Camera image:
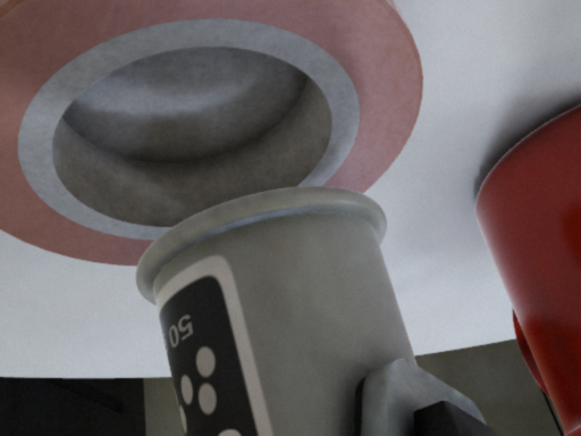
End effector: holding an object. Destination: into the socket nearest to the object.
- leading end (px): (261, 246)
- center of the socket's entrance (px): (198, 151)
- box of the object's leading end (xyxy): [134, 180, 381, 296]
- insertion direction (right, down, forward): [-0.22, -0.83, 0.51]
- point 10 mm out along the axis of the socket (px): (206, 197)
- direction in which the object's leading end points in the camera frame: [-0.26, -0.87, 0.41]
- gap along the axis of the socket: 15 mm
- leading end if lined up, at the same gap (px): (211, 222)
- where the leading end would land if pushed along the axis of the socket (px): (246, 180)

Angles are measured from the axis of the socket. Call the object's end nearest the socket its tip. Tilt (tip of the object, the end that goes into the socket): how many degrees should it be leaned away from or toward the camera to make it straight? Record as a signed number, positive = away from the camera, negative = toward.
6°

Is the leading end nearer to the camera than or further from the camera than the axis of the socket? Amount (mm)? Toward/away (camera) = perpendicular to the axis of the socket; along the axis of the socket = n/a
12 mm further

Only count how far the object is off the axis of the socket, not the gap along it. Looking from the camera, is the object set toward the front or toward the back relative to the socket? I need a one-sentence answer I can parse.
It is set toward the back.

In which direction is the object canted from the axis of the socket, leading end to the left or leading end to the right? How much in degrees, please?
2° left

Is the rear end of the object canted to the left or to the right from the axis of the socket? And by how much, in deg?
2° right
